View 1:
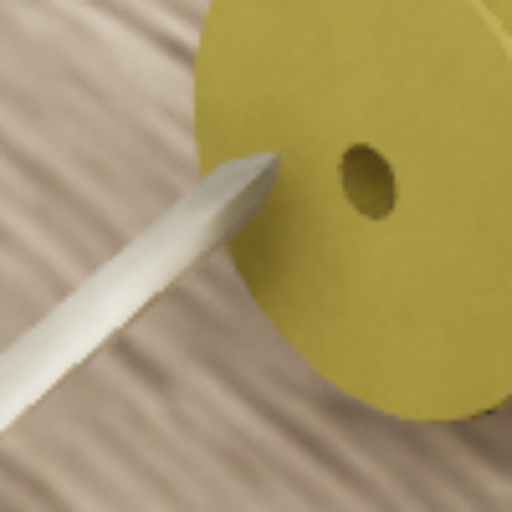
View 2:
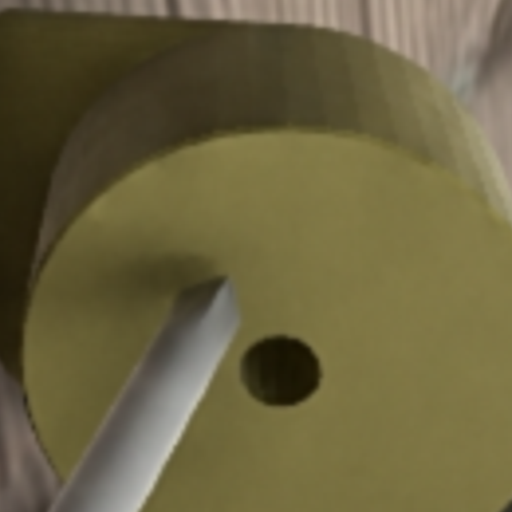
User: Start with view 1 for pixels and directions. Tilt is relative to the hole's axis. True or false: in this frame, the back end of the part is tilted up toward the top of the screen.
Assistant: False

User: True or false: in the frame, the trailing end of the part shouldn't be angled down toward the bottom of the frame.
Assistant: True

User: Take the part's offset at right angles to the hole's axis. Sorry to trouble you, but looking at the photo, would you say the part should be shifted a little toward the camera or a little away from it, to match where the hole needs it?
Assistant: toward

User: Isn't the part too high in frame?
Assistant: Yes

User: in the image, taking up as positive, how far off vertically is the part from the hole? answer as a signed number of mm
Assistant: +4.8 mm

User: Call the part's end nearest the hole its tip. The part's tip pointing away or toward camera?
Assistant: toward
